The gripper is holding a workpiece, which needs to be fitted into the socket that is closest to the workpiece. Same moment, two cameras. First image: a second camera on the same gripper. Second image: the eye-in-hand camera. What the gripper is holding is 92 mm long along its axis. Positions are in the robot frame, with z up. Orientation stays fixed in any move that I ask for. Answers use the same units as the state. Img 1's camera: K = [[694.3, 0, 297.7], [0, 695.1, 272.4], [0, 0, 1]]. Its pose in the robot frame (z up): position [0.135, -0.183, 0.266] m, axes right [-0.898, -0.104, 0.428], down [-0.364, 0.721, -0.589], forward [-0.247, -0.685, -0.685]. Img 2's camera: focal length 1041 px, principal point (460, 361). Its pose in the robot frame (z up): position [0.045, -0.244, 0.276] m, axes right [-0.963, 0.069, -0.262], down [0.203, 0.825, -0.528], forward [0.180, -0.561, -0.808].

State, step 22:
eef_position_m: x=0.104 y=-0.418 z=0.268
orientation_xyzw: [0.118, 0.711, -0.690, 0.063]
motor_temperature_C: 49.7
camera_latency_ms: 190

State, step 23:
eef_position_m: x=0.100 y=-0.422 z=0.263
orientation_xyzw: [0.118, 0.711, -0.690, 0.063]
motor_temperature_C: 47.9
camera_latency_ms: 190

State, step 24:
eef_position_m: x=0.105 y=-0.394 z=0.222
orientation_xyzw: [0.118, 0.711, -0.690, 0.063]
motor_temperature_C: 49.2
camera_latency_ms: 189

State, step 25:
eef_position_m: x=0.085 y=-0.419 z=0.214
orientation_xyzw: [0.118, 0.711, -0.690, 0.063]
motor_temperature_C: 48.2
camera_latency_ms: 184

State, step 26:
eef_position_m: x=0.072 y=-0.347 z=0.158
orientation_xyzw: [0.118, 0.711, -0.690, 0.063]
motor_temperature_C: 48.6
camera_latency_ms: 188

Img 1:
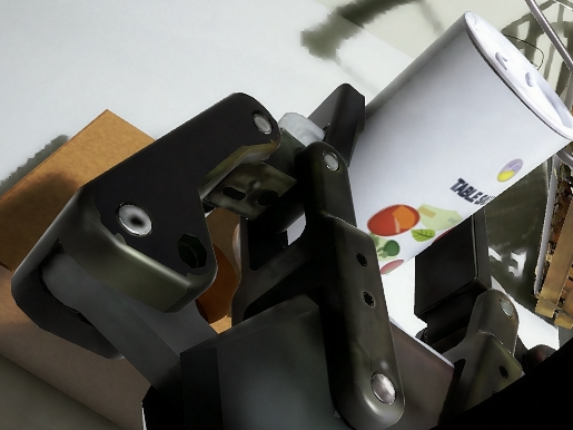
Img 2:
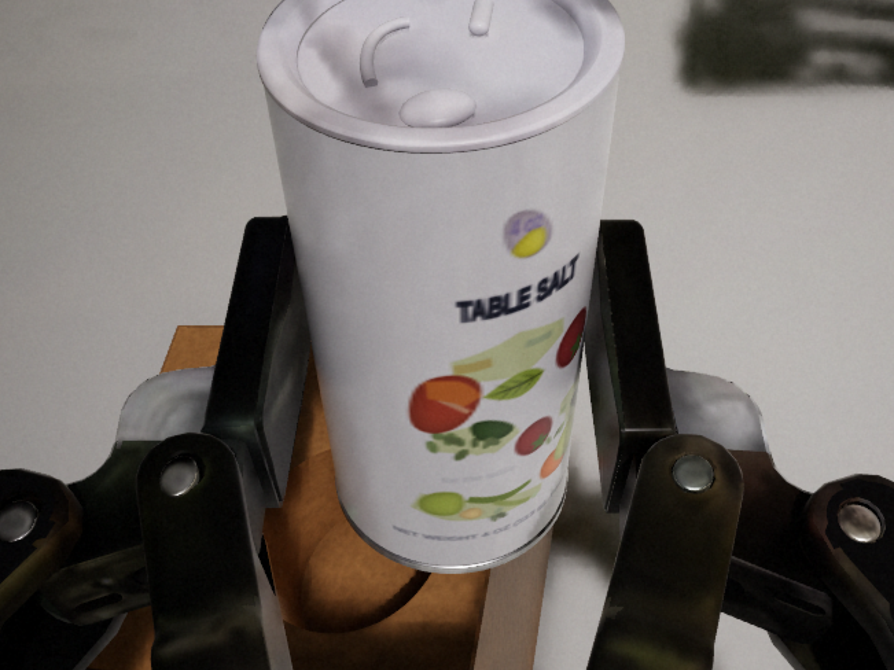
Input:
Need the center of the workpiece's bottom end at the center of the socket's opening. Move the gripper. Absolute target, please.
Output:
x=0.101 y=-0.351 z=0.135
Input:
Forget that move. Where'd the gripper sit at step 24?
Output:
x=0.105 y=-0.394 z=0.222
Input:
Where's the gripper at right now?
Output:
x=0.072 y=-0.347 z=0.158
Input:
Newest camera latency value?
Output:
188 ms
